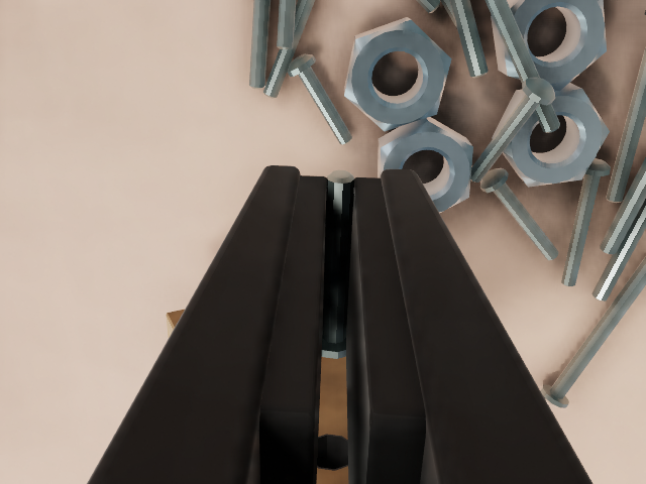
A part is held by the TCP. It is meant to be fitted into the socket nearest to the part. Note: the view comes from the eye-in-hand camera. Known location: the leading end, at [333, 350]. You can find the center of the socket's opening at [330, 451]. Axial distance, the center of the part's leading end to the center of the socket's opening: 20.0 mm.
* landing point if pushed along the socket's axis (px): [330, 470]
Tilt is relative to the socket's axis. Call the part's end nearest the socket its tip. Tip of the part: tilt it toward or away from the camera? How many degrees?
Toward, 8°
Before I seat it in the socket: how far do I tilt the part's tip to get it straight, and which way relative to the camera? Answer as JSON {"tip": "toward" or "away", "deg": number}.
{"tip": "toward", "deg": 8}
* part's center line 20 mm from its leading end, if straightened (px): [337, 203]
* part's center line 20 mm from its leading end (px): [339, 213]
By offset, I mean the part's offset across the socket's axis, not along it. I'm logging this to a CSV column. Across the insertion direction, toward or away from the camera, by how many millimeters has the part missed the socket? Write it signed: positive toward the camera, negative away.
3.8
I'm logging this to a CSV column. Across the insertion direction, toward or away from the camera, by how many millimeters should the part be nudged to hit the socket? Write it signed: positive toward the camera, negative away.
-3.8
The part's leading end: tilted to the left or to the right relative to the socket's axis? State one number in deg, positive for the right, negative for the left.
-1
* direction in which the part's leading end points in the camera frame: [-0.02, 0.86, 0.52]
